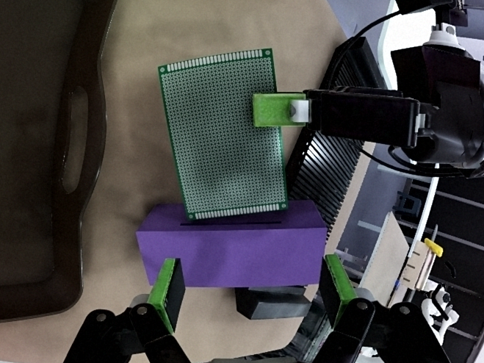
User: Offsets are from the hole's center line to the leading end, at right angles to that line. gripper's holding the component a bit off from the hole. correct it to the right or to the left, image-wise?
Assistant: to the left

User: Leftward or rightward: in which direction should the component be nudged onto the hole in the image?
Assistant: Leftward

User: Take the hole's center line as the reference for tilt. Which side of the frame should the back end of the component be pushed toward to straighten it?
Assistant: Right

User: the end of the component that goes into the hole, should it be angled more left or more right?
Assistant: left

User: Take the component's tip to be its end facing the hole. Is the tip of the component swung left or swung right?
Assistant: It's swung right.
